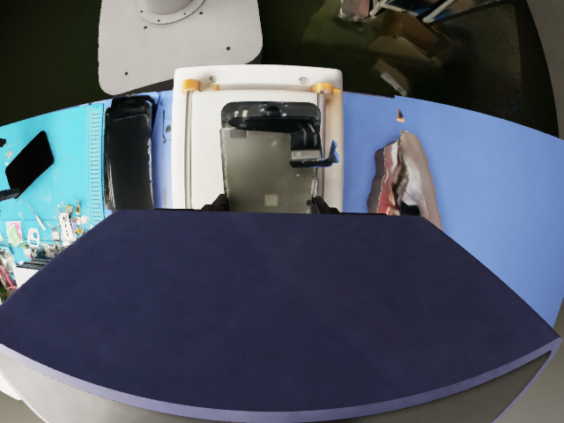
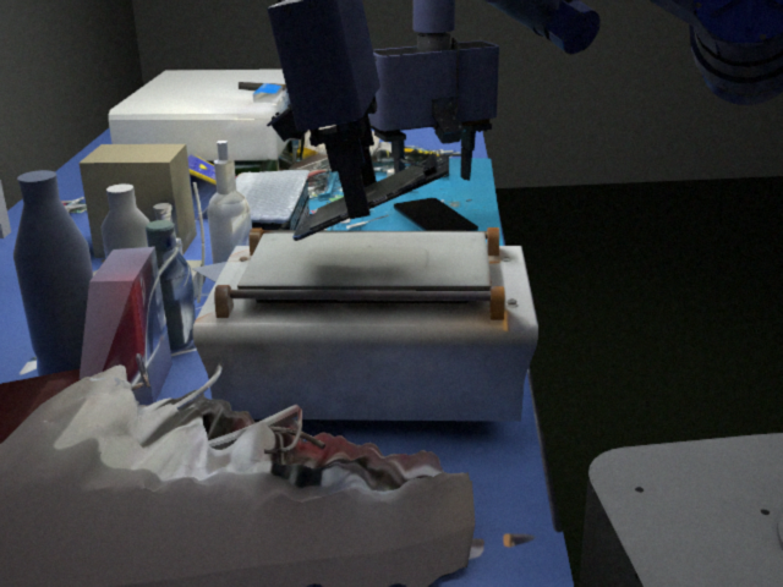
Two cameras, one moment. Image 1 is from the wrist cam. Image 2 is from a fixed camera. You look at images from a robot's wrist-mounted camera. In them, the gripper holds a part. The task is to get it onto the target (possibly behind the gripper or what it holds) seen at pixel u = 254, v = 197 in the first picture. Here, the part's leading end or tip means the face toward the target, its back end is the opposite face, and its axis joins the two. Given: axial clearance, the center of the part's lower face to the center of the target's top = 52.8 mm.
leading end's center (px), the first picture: (270, 197)
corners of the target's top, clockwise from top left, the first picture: (192, 91), (317, 91), (314, 294), (199, 297)
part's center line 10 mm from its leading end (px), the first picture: (270, 204)
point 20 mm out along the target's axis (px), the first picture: (254, 199)
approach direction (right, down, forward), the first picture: [-0.10, -0.16, 0.98]
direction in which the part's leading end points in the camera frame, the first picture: [-0.03, -0.55, 0.83]
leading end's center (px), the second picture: (372, 199)
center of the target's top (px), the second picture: (368, 257)
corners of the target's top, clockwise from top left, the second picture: (262, 232), (485, 231), (492, 286), (236, 285)
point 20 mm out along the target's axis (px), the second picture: (368, 234)
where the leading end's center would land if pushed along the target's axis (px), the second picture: (374, 262)
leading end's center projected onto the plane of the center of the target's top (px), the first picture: (266, 190)
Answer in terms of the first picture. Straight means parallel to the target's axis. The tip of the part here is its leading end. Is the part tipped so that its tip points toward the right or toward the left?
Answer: Its tip points toward the right.
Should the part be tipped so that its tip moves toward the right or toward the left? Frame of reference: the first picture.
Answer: Its tip should move toward the left.
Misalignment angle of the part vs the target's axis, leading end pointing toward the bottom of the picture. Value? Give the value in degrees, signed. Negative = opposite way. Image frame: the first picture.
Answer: -24
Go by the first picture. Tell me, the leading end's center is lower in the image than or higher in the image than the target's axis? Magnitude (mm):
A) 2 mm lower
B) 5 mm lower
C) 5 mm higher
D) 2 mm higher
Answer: C
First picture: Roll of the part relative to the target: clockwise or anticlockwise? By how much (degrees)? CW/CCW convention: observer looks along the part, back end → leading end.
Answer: 0°
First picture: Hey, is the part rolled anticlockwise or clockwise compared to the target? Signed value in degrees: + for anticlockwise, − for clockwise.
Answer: 0
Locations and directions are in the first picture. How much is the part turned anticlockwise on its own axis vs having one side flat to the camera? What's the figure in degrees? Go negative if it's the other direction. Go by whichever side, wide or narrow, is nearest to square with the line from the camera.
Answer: 1
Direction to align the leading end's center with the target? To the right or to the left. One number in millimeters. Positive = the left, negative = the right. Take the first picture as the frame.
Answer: 11
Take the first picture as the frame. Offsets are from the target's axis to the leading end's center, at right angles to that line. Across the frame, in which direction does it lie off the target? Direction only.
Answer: right
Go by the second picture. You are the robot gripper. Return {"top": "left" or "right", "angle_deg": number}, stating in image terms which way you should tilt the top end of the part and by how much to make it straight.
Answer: {"top": "right", "angle_deg": 24}
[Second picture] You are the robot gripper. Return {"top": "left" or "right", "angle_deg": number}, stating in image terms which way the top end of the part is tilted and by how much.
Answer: {"top": "left", "angle_deg": 24}
